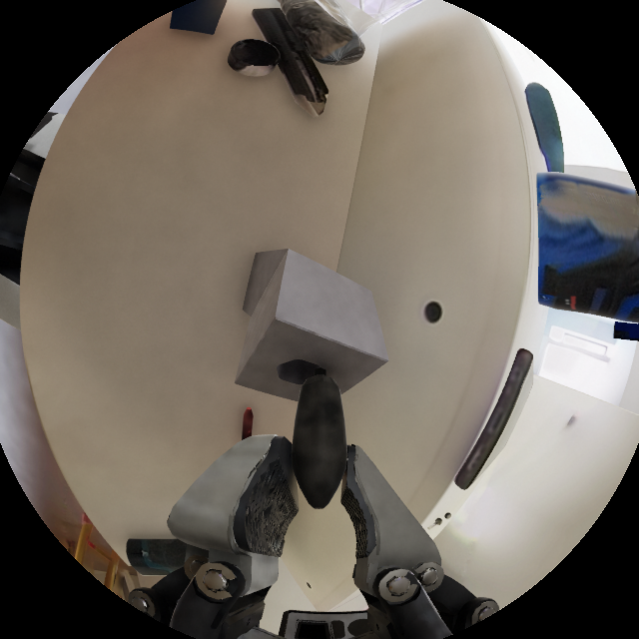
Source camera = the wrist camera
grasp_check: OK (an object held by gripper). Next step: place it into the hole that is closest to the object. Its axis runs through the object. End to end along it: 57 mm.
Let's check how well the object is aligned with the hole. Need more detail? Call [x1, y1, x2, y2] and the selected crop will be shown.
[190, 280, 460, 550]
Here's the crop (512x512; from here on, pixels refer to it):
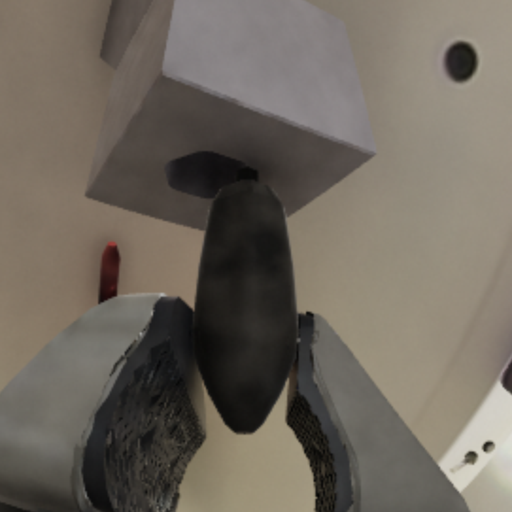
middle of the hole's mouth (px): [207, 177]
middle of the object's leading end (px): [247, 175]
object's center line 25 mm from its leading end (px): [246, 269]
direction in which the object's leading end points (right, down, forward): [0.01, -0.57, 0.82]

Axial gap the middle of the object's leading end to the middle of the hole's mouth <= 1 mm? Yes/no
yes
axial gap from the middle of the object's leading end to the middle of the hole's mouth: 0.9 mm
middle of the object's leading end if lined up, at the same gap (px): [207, 180]
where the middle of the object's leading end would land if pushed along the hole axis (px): [247, 171]

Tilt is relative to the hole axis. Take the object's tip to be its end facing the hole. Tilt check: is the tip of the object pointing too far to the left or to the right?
right

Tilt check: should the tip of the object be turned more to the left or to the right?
left

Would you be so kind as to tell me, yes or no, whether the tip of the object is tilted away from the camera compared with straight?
Yes

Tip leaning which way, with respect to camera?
Away from the camera.

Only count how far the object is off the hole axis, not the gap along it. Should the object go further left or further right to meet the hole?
left

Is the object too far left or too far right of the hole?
right

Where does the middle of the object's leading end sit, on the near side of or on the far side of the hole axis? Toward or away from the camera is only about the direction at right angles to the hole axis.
near side

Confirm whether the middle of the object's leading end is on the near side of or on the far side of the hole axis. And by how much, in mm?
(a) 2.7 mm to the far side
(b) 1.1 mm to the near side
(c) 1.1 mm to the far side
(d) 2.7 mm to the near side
d
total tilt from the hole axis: 10.4°
